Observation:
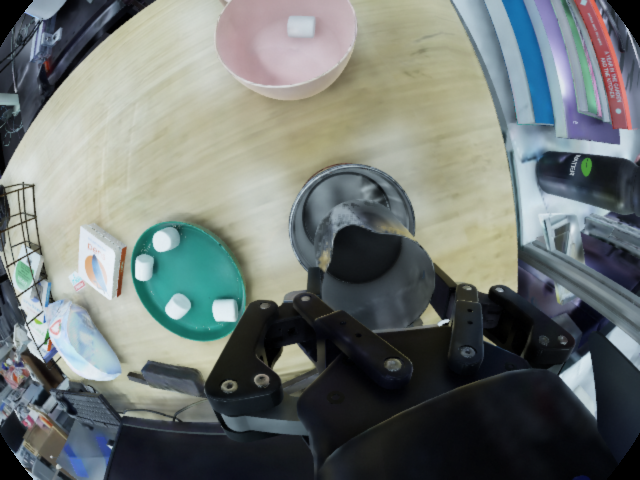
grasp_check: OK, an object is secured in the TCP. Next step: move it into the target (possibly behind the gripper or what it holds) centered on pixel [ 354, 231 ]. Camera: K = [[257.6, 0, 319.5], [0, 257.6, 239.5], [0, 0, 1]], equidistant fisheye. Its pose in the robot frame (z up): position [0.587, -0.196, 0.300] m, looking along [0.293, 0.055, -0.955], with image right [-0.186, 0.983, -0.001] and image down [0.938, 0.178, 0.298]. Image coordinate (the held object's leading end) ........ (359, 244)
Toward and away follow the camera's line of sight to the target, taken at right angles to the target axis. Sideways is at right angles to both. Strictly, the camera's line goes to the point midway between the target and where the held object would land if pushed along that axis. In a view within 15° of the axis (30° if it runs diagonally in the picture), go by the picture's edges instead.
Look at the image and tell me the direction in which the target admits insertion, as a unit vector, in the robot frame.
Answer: [0.00, 0.00, -1.00]
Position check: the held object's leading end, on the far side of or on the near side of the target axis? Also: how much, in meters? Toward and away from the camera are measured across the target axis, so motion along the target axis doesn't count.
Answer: Far side, 0.0122 m
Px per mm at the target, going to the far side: 1.1
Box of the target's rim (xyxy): [291, 167, 413, 287]
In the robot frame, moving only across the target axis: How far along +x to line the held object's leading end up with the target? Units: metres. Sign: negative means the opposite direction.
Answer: -0.0100
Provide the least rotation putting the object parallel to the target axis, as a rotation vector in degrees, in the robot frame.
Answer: [0, 0, 0]
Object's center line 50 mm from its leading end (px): (369, 266)
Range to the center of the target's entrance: 22.4 cm
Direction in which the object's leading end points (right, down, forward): [0.00, -0.30, 0.95]
